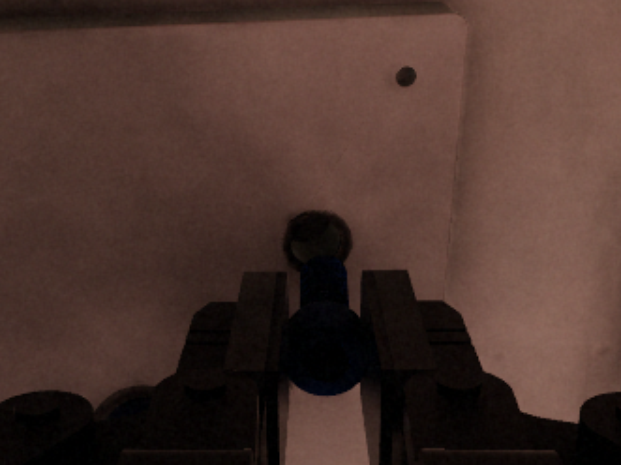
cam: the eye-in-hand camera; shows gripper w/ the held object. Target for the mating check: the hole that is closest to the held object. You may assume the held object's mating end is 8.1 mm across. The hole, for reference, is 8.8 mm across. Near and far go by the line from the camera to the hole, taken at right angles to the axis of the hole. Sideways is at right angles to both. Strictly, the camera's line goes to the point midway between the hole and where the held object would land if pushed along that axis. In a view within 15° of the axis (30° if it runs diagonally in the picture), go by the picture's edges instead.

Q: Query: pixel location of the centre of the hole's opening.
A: (316, 243)
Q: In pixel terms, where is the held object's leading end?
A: (323, 274)
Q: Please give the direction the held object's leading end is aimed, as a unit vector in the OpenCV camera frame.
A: [0.06, -0.48, 0.88]
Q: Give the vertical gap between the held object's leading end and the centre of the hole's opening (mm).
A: 4 mm
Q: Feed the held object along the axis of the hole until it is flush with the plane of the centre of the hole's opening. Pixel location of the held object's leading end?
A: (318, 264)
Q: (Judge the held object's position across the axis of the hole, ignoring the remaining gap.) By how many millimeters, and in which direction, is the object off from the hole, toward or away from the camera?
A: 4 mm away from the camera
